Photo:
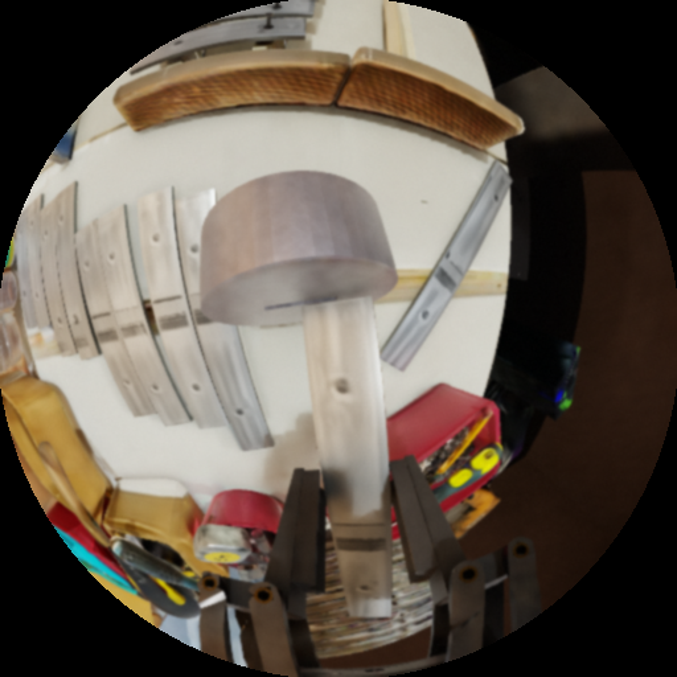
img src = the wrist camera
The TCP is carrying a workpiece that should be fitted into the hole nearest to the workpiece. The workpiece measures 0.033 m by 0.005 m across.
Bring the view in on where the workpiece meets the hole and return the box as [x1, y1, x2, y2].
[200, 230, 490, 520]
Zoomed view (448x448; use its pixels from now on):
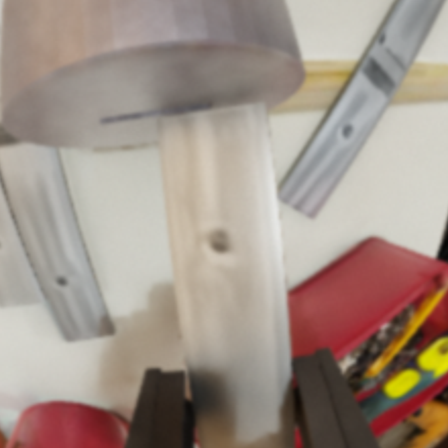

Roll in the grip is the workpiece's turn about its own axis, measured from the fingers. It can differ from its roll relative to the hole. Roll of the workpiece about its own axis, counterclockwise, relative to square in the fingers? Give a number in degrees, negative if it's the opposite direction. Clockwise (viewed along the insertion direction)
+10

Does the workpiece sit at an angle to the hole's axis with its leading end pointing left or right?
right

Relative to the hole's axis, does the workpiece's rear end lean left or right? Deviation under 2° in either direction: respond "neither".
left

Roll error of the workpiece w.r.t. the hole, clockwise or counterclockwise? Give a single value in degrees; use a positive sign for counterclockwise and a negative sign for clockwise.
+22

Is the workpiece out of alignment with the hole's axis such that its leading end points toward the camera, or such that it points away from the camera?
toward
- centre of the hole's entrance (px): (155, 113)
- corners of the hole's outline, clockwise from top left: (97, 118), (213, 102), (209, 108), (100, 124)
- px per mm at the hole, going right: 3.3
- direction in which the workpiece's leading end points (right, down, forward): [-0.11, -0.99, 0.07]
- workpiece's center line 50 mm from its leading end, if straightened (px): (241, 280)
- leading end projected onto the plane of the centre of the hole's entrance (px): (209, 102)
